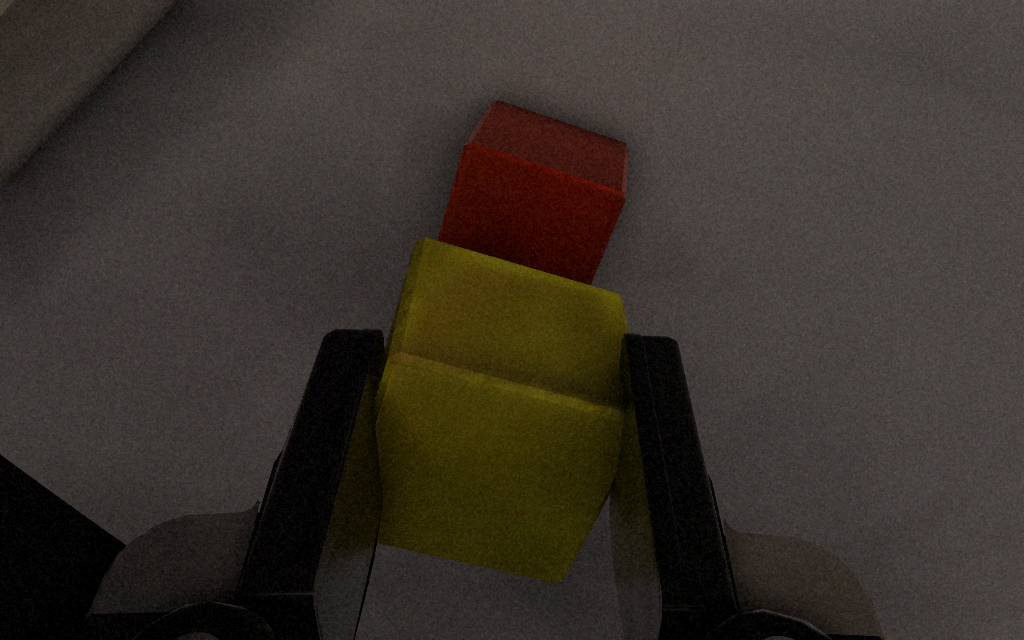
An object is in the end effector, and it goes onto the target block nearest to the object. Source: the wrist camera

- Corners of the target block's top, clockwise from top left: (463, 140), (628, 195), (573, 333), (424, 283)
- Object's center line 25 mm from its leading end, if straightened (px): (457, 456)
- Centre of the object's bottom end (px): (492, 347)

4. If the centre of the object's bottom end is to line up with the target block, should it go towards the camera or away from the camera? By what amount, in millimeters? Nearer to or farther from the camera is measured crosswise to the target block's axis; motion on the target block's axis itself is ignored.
Towards, 2 mm

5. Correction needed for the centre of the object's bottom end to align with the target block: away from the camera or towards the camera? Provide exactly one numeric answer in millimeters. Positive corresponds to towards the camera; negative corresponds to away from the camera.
2
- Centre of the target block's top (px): (521, 242)

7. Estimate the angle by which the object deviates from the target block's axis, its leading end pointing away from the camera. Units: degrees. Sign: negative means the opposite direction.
-0.9

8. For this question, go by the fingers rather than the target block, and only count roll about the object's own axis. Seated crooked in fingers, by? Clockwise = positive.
+16.2°

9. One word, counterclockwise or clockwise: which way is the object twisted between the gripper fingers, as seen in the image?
clockwise
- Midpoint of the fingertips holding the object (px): (500, 394)
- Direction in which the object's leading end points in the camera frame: [0.01, -0.55, 0.83]

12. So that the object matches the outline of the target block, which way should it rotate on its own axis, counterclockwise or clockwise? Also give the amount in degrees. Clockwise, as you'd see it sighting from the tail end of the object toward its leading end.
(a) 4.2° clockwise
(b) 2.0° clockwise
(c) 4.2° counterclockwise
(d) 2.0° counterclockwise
d

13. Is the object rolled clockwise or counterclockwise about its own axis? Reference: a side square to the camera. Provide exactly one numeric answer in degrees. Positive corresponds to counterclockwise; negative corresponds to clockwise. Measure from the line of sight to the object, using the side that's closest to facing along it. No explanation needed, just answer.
-15.0
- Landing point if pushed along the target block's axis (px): (522, 253)

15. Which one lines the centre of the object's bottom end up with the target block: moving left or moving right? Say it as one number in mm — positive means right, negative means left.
-1

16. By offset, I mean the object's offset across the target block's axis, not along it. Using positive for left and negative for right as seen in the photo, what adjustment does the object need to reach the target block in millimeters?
+1 mm
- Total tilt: 8.5°
